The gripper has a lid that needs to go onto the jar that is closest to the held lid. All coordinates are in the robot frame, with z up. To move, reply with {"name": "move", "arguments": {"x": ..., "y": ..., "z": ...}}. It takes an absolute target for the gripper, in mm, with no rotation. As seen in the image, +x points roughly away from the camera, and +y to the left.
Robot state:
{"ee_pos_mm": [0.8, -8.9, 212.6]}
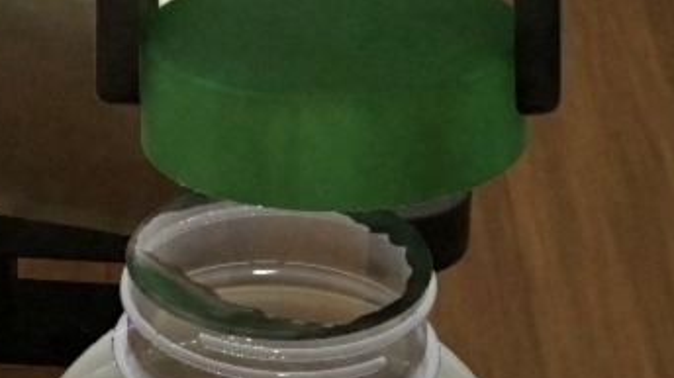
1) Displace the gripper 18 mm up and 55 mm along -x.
{"name": "move", "arguments": {"x": -54.2, "y": -8.9, "z": 230.6}}
